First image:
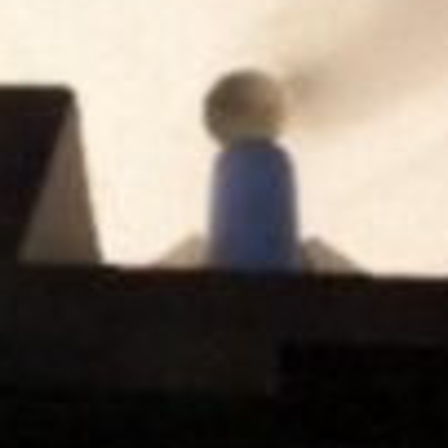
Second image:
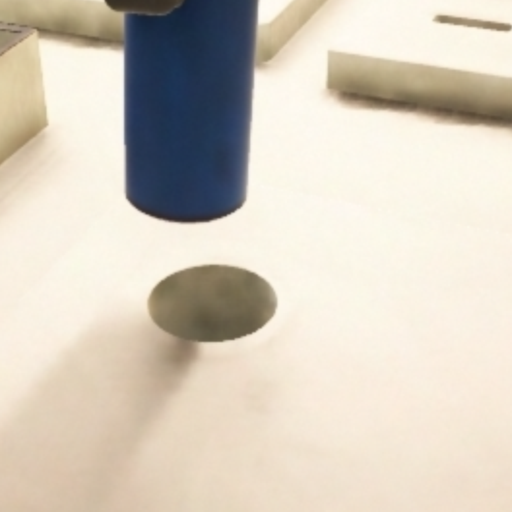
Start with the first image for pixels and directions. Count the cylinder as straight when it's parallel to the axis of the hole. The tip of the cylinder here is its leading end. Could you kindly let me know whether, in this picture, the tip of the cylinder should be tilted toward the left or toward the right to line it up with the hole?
The tip should be tilted toward the left.
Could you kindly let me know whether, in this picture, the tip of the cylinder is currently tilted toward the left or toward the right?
The tip is tilted toward the right.
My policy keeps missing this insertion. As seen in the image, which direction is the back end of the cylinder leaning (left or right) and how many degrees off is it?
Left, 4 degrees
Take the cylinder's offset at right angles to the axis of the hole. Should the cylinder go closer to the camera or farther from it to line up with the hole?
Closer
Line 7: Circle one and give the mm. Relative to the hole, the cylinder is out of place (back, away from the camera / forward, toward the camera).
Back, away from the camera, 4.9 mm
